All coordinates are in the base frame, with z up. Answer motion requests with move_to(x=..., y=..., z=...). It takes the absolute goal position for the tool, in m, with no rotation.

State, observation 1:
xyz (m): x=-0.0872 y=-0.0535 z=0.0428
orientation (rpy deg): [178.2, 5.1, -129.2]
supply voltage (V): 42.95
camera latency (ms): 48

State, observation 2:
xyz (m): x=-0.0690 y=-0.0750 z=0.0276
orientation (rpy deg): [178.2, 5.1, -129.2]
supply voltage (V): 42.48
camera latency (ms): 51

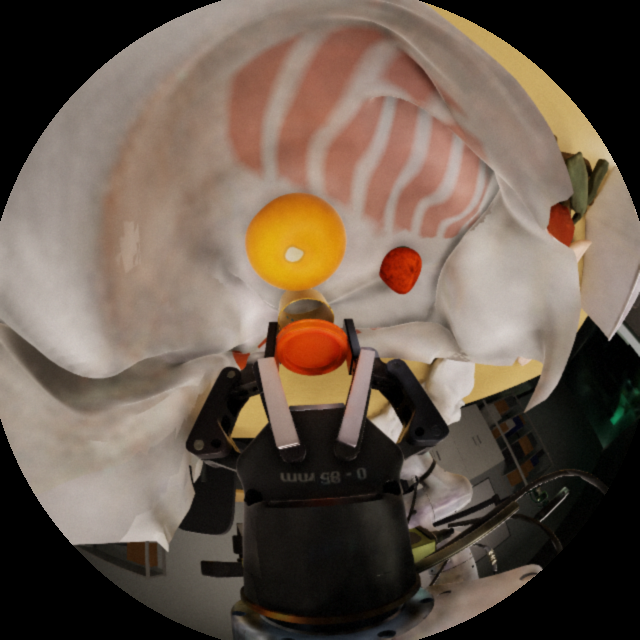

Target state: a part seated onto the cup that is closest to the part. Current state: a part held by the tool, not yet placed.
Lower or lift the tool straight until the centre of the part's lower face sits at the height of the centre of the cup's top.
move_to(x=-0.0690, y=-0.0750, z=-0.0005)

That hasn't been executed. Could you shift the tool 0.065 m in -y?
move_to(x=-0.0690, y=-0.1400, z=0.0276)
